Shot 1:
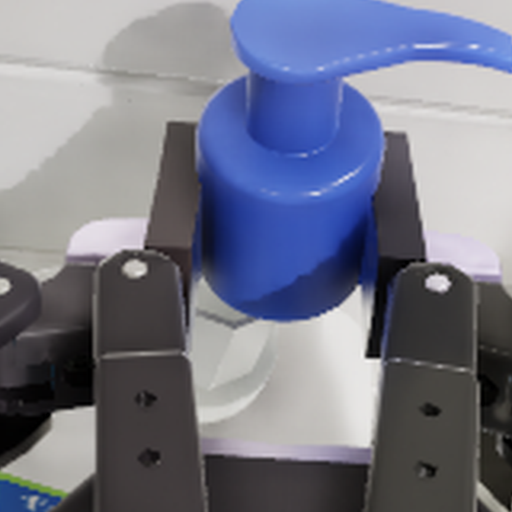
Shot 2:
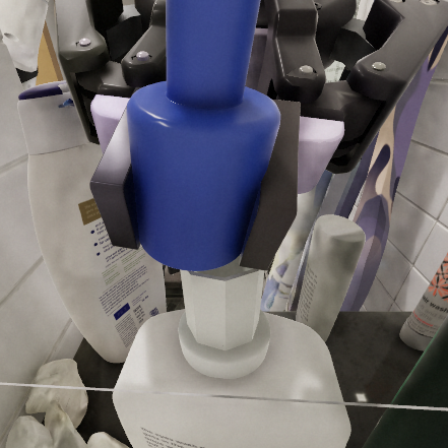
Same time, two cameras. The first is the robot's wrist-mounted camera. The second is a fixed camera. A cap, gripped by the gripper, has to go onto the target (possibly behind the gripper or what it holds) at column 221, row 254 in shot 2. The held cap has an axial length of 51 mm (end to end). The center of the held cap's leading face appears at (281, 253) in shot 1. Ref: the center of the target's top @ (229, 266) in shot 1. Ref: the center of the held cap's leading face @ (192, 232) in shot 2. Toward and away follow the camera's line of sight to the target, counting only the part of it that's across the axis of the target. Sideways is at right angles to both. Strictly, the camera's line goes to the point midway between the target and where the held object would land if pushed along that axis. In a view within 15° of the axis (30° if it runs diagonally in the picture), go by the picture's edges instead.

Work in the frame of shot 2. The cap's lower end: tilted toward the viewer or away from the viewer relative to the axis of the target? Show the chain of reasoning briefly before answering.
If it were straight, the cap would be seen about 63° from end-on
It's seen about 52° from end-on
Its back end leans 63 - 52 = 11° toward the viewer, so its lower end points away from the viewer
Answer: away
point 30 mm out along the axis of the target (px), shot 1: (264, 176)
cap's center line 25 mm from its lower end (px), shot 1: (289, 153)
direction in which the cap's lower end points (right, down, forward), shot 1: [-0.03, 0.62, 0.79]
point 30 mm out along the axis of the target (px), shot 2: (220, 137)
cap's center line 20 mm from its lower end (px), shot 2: (198, 159)
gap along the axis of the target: 7.2 mm
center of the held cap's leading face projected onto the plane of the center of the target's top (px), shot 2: (194, 254)
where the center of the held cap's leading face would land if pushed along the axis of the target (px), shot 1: (272, 272)
